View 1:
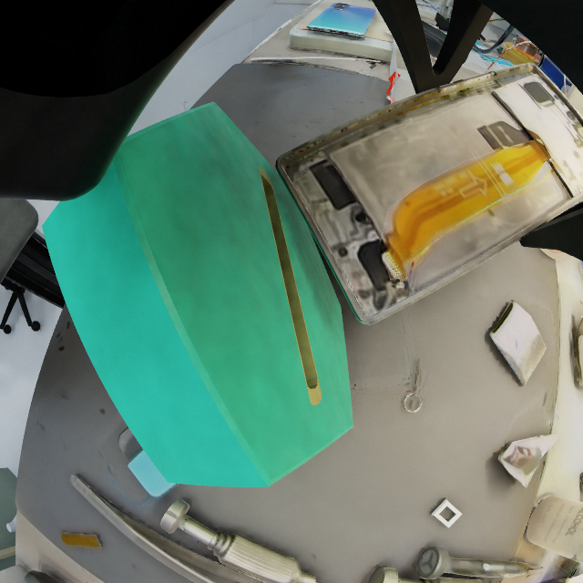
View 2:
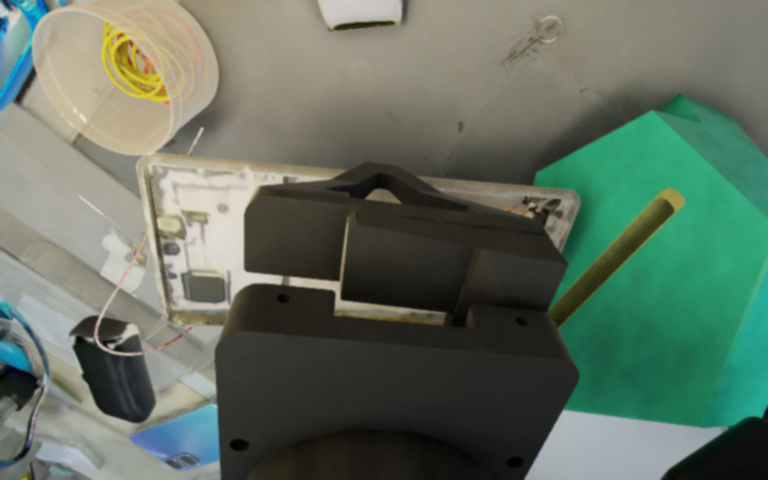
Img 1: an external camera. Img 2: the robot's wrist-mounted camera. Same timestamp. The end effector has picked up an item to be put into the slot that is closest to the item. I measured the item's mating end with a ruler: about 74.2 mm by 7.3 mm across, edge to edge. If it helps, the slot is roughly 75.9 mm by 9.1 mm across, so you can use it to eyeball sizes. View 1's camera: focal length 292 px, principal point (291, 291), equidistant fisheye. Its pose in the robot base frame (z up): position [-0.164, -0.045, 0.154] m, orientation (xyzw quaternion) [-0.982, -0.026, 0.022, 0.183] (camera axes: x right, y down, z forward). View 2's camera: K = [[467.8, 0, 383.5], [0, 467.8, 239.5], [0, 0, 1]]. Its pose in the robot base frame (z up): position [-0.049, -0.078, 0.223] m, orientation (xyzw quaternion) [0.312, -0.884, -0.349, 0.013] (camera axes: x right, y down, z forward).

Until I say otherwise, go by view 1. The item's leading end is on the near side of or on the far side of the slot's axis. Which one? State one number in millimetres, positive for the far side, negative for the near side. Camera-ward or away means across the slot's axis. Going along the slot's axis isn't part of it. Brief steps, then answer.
View 1: leading end at (313, 237), slot at (286, 267)
View 2: leading end at (552, 268), slot at (600, 271)
Let g be the gap along the axis, d the offset away from view 1's camera, and s the offset downward in view 1
s ≈ -5.7 mm
In view 1 it looks 13.0 mm out along the axis: 0.95 g + 0.32 d + 0.01 s = 13.0
In view 2 it looks 18.7 mm out along the axis: 0.69 g + 0.7 d - 0.21 s = 18.7
Solving: g = 8.0 mm, d = 17.2 mm
Answer: 17.2
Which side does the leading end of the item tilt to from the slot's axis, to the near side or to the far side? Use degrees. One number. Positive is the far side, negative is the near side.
-12
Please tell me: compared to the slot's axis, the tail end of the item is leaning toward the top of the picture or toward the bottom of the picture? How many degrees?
Up, 5°
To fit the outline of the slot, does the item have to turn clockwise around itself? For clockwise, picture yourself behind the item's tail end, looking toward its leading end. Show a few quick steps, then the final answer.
Across its leading end, its midline runs from (273, 166) to (358, 325)
Matched to the slot, that would run from (279, 177) to (357, 322)
So it's rolled about 13° counterclockwise
Answer: Yes
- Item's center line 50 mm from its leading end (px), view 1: (427, 179)
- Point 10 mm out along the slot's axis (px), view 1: (315, 255)
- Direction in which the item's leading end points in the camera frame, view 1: [-0.88, 0.46, 0.15]
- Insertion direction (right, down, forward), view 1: [-0.88, 0.33, 0.33]
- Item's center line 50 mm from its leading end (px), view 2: (440, 262)
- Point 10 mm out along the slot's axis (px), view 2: (581, 269)
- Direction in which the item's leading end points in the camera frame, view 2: [0.99, 0.06, 0.15]
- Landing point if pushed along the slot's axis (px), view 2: (566, 269)
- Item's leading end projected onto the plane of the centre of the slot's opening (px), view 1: (293, 245)
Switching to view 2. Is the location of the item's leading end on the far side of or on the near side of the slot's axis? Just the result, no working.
Far side
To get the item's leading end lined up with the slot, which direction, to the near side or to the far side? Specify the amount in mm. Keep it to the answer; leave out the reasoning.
Near side, 18.3 mm
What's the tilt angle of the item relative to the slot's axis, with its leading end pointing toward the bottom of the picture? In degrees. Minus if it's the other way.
-2
